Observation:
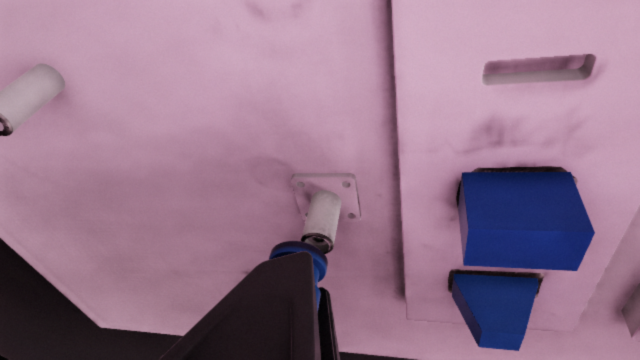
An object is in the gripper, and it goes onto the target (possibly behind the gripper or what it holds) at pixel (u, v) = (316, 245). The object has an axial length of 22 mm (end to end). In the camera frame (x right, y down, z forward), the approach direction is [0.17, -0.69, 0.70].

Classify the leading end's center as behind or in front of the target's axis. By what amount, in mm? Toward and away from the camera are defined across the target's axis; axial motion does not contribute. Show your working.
Leading end at (299, 257), target at (316, 245)
Gap along the axis ≈ 3.5 mm
Pushed straight on, it lands at (302, 246)
Its miss has a component of 4.7 px away from the viewer
Scale that way ≈ 2.33 px/mm
Offset = 4.7 / 2.33 = 2.0 mm
Final answer: 2.0 mm behind
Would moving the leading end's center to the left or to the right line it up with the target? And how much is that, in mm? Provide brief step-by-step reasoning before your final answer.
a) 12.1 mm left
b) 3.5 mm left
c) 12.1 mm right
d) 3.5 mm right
Leading end at (299, 257), target at (316, 245)
Gap along the axis ≈ 3.5 mm
Pushed straight on, it lands at (302, 246)
Its miss has a component of 13.8 px to the left
Scale that way ≈ 3.98 px/mm
Offset = 13.8 / 3.98 = 3.5 mm
Final answer: d
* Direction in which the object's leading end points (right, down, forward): [0.14, -0.68, 0.72]
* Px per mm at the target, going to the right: 4.0
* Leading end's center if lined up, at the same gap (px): (314, 256)
